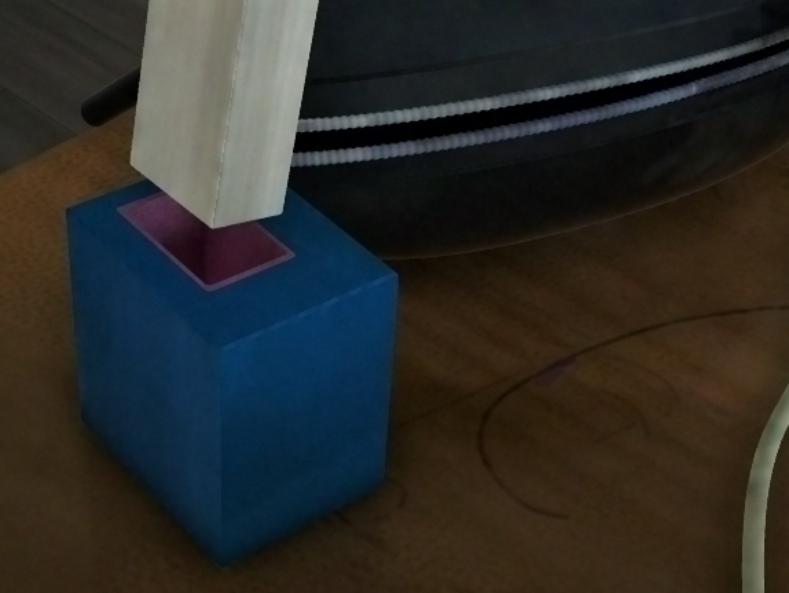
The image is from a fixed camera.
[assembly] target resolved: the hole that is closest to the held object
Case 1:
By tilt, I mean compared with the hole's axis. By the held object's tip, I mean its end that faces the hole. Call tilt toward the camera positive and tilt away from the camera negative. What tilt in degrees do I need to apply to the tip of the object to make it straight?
-7.3°
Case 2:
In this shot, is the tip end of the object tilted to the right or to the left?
It's tilted to the left.
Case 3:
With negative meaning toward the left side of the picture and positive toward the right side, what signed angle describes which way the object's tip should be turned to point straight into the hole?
+8.1°
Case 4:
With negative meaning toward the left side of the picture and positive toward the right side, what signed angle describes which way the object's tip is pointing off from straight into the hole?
-8.1°
